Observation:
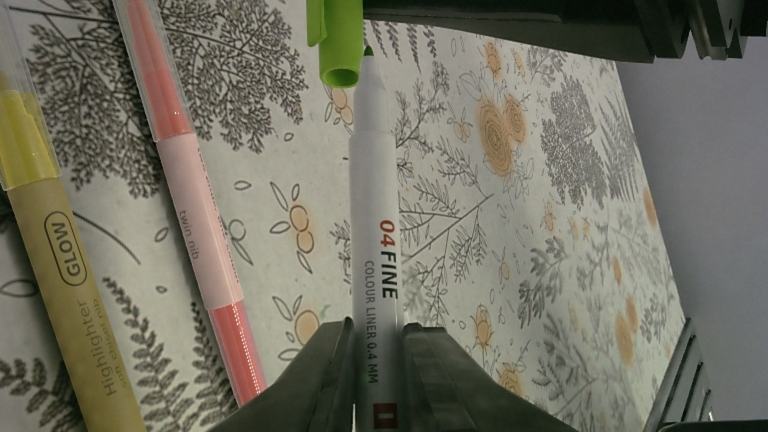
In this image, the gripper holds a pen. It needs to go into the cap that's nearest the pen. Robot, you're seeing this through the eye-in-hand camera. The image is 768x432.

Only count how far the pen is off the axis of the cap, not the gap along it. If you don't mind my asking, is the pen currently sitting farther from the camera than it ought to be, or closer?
closer
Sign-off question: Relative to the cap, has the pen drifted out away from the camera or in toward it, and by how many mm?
In toward the camera, 17 mm
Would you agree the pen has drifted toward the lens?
Yes
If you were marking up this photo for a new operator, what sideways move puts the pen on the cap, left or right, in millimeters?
Left, 6 mm
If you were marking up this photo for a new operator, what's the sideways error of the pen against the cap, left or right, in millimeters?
Right, 6 mm
